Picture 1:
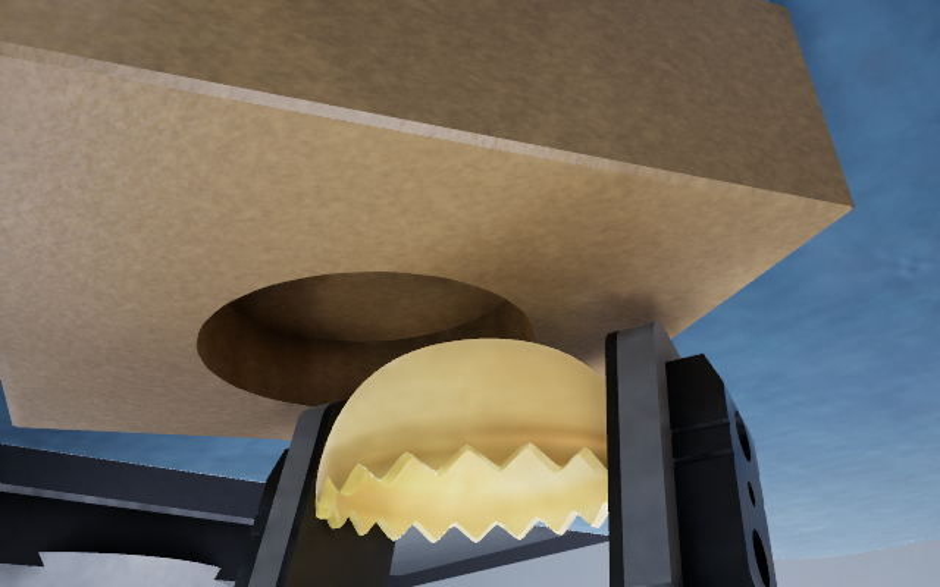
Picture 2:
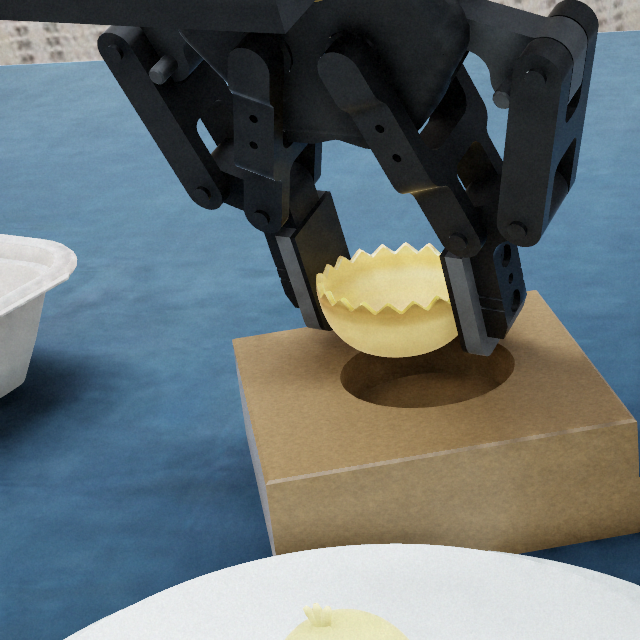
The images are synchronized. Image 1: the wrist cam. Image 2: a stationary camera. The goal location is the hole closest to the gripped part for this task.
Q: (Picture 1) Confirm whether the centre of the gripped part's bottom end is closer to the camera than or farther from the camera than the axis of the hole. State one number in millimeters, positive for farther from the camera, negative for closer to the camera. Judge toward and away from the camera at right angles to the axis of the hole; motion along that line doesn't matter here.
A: 2
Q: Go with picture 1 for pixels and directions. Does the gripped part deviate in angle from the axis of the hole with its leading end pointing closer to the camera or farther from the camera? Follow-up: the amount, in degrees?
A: closer, 1 deg
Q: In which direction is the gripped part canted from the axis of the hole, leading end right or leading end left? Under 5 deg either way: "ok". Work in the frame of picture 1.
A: ok
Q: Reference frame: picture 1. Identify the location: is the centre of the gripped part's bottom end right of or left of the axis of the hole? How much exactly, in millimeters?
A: right, 16 mm
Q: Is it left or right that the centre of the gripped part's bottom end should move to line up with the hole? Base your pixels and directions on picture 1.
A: left
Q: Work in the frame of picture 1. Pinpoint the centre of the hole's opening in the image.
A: x=369, y=352
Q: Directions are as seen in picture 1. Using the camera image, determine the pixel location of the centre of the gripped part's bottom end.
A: x=478, y=368
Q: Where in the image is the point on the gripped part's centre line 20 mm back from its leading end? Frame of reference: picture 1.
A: x=485, y=502
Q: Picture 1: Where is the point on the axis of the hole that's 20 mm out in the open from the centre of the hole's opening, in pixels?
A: x=372, y=484
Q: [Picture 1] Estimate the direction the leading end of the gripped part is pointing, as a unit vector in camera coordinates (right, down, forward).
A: [-0.04, -0.89, 0.45]
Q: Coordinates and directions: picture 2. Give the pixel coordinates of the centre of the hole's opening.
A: x=426, y=368
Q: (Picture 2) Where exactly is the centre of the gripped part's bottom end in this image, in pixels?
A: x=402, y=340
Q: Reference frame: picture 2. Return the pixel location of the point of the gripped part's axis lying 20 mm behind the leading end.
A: x=397, y=276
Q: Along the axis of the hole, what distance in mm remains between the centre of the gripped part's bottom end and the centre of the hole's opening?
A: 3 mm
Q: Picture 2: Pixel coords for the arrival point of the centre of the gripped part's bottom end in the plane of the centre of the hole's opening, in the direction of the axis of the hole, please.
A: x=403, y=349
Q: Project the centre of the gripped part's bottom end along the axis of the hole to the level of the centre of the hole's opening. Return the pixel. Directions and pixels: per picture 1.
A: x=476, y=351
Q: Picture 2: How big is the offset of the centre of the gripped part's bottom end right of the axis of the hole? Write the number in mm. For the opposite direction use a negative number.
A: -6
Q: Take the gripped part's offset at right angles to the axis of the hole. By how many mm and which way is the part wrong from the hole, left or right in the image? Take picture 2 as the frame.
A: 6 mm left
